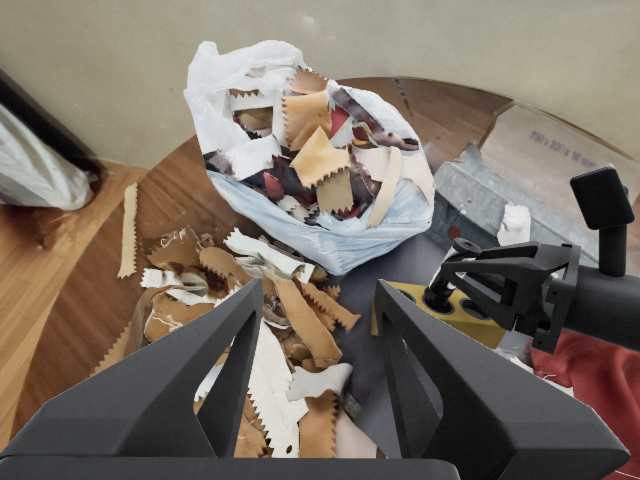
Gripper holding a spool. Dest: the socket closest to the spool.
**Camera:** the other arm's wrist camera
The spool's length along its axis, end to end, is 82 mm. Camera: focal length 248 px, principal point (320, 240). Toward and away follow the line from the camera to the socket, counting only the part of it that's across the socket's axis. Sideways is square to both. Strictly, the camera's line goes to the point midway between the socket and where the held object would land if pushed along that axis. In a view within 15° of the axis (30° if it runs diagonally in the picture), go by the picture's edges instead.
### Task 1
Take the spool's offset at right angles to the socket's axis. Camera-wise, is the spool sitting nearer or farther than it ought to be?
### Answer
farther

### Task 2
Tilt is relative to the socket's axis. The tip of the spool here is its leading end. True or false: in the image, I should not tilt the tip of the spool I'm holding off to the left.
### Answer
True

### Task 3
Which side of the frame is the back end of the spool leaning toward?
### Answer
Right

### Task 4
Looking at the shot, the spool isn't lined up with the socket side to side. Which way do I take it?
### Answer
Right

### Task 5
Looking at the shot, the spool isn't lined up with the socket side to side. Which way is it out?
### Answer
Left
